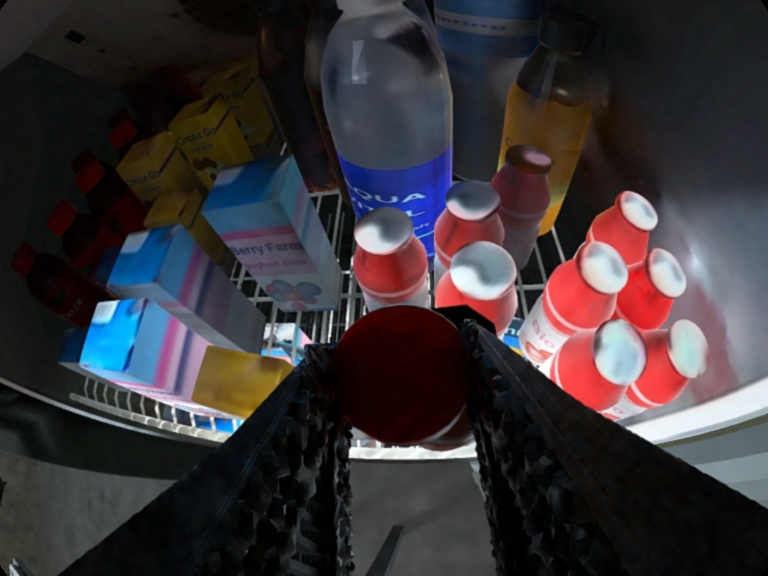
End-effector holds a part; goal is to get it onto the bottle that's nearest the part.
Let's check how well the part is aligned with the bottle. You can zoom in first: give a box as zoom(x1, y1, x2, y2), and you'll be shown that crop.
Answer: zoom(200, 210, 540, 550)
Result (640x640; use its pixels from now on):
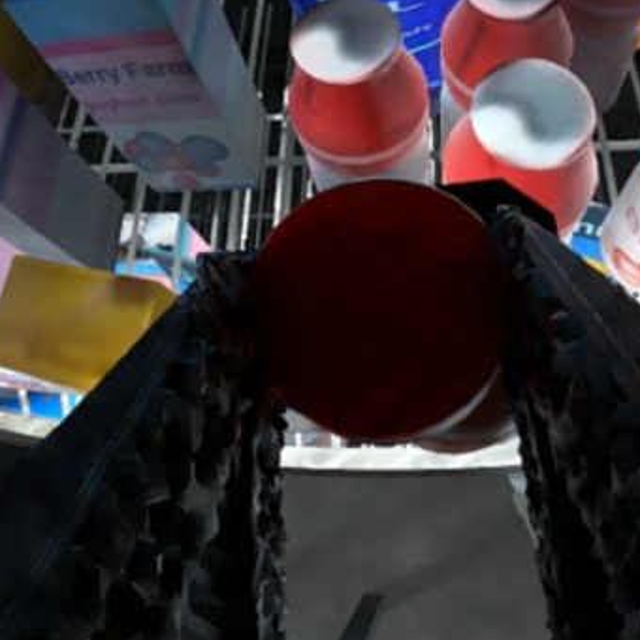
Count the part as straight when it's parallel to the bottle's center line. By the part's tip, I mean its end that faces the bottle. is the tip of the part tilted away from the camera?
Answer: yes
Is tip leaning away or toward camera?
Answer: away
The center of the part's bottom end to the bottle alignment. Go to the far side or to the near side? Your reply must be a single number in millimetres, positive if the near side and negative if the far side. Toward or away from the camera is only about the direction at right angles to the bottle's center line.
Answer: -11.6
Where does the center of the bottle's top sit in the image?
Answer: [479, 253]
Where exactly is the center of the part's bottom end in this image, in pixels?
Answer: [386, 326]
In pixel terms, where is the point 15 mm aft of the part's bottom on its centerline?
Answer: [377, 302]
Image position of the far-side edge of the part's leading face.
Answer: [391, 214]
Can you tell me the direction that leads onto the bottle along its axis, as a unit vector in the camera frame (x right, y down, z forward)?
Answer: [0.13, 0.50, 0.86]
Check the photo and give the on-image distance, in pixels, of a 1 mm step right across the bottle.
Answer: 7.1
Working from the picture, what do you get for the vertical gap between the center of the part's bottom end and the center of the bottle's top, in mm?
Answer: 3.7 mm
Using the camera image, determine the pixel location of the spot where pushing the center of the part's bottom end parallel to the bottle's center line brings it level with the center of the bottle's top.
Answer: [388, 332]
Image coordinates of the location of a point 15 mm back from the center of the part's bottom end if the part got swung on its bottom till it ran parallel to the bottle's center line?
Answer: [377, 294]
